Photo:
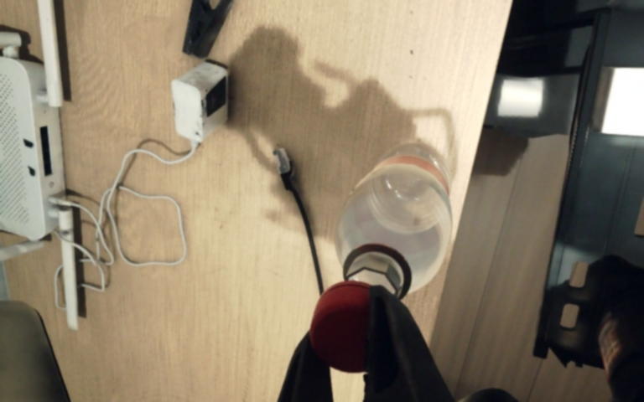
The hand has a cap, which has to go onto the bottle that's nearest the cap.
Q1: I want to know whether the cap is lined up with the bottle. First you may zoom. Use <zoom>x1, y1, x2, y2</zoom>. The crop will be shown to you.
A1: <zoom>310, 230, 460, 380</zoom>
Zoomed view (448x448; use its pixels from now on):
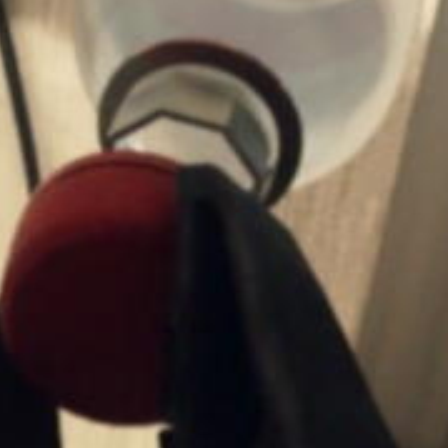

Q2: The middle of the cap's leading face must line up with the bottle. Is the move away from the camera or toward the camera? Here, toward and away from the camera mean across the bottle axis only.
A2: Away

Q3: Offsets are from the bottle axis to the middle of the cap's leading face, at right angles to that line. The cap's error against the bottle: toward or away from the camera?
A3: Toward

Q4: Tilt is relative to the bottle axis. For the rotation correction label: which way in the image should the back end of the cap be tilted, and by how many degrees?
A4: Left, 6°

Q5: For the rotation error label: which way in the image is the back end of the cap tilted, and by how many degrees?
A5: Right, 6°

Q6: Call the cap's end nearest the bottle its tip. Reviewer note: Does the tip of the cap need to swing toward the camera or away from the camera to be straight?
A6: The tip needs to swing 3° toward the camera.

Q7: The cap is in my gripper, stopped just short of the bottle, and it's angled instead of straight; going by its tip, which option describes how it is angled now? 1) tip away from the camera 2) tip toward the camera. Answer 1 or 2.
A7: 1
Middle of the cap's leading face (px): (132, 254)
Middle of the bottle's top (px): (178, 186)
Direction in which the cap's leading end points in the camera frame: [0.18, -0.30, 0.94]
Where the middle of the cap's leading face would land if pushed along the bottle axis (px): (170, 161)
